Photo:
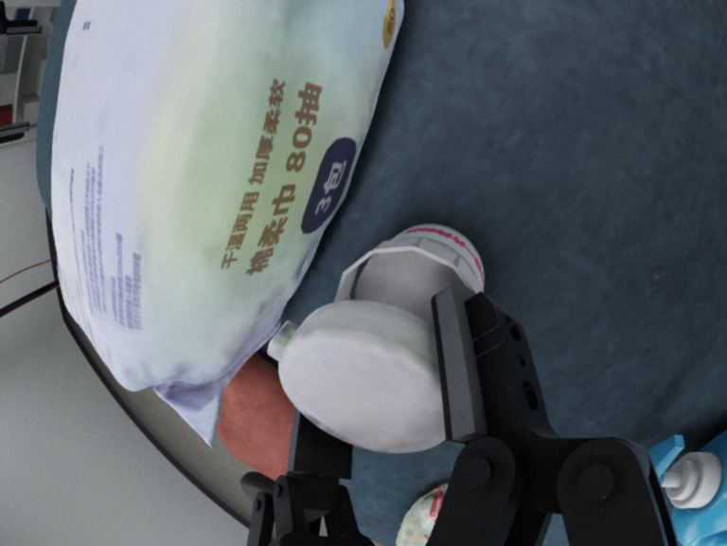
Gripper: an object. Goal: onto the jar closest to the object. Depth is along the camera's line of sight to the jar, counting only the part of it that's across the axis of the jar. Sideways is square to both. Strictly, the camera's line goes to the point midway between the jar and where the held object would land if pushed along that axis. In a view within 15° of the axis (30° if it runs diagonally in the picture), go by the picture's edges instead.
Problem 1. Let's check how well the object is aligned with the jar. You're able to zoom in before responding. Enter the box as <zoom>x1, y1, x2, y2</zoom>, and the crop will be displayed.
<zoom>230, 120, 580, 470</zoom>
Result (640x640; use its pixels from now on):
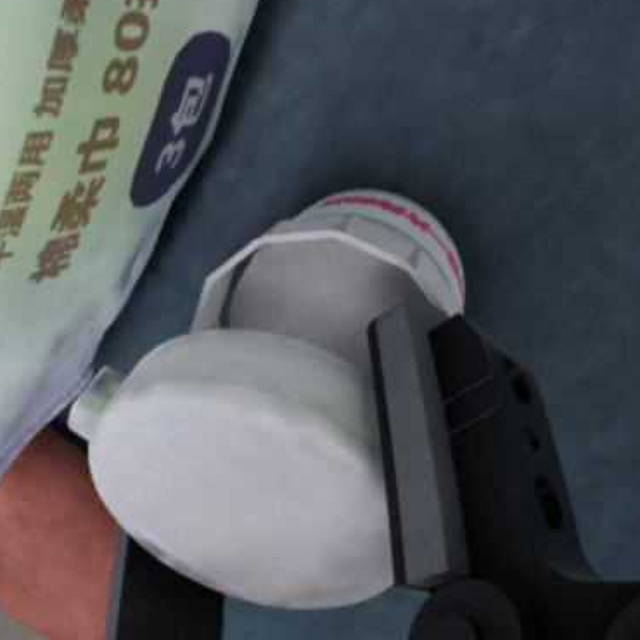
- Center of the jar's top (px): (319, 370)
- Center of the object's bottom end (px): (268, 458)
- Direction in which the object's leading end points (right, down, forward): [0.32, -0.50, 0.80]
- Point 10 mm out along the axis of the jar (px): (302, 399)
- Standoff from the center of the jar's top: 15.1 mm
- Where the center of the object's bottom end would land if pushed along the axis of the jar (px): (296, 410)
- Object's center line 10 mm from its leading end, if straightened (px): (245, 496)
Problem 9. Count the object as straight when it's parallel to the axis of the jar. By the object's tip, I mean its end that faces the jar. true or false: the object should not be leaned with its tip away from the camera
false
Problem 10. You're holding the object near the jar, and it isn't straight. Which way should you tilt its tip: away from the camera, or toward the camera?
away
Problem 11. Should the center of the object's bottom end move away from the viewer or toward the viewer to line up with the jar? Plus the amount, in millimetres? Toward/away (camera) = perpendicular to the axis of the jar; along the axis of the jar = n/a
Toward, 10.3 mm
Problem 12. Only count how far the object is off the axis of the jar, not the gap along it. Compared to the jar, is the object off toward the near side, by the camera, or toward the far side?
Toward the far side, 10.3 mm.
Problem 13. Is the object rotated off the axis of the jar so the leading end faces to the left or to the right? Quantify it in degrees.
Left, 7 degrees
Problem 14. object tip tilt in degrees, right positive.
-7
